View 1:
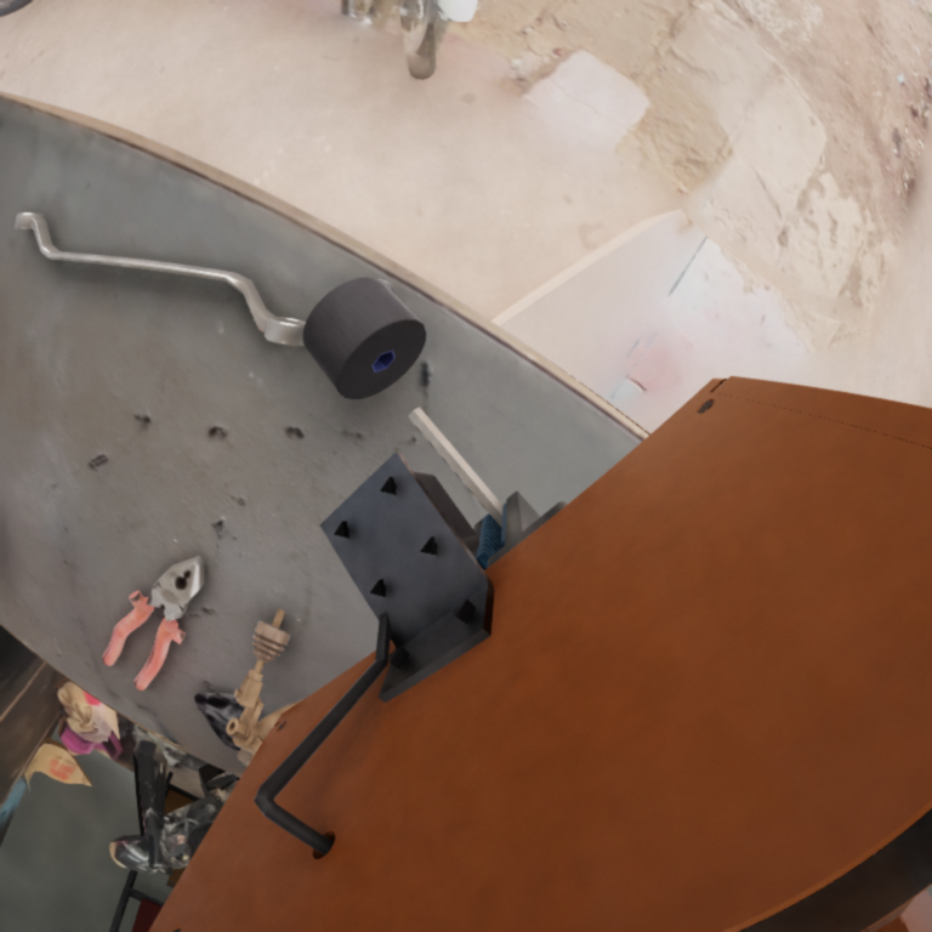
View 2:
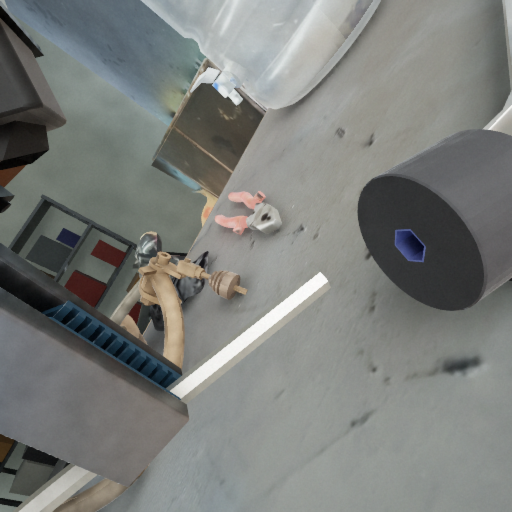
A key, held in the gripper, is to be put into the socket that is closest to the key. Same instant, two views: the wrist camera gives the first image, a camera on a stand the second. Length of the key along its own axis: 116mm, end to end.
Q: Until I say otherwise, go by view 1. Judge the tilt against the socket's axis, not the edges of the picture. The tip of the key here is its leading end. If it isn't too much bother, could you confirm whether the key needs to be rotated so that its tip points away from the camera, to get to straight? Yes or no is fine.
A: Yes

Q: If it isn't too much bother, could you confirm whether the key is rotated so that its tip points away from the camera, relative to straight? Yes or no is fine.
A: No

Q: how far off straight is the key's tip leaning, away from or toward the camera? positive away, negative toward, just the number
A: -9°

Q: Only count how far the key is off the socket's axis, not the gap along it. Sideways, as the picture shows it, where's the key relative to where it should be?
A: Too far left

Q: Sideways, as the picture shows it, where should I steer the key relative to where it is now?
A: Further right

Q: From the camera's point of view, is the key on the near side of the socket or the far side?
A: The near side.

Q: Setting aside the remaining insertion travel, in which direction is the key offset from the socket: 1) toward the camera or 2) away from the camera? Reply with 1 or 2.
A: 1
